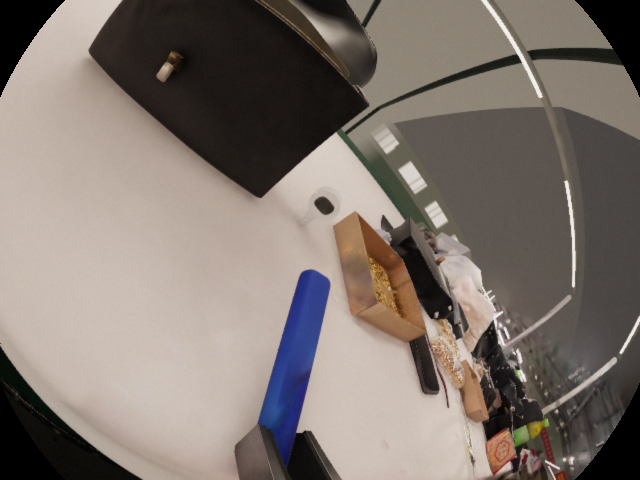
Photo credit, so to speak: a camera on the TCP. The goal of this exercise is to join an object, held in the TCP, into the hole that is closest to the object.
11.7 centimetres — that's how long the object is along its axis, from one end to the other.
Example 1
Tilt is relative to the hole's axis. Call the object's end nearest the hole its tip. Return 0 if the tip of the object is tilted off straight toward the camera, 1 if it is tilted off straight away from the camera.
0

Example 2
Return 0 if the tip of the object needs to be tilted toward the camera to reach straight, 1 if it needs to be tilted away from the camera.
1
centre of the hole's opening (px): [324, 205]
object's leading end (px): [316, 273]
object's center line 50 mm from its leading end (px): [295, 354]
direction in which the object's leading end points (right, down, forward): [0.21, -0.79, 0.58]
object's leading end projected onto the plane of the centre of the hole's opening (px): [335, 209]
